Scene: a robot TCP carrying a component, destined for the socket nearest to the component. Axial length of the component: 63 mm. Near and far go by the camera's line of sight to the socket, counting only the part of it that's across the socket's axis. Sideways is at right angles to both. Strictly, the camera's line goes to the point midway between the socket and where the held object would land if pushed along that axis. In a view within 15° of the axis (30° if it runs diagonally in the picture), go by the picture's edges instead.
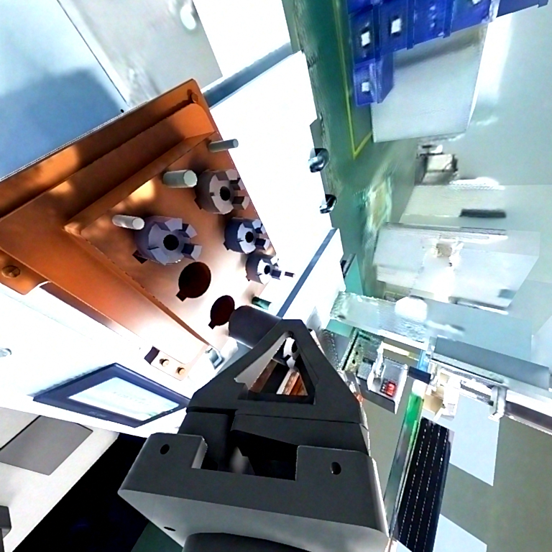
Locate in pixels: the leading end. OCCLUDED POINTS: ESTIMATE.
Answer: x=240, y=321

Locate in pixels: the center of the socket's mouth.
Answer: x=221, y=312

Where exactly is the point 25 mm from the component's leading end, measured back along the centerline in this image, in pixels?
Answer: x=264, y=332

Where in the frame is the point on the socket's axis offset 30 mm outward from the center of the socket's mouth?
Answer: x=245, y=323

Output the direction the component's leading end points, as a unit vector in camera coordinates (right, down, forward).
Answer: [-0.79, -0.20, 0.58]

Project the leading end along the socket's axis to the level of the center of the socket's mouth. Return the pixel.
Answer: x=216, y=310

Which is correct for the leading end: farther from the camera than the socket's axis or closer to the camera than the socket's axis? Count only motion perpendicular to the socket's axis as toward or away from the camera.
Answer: closer
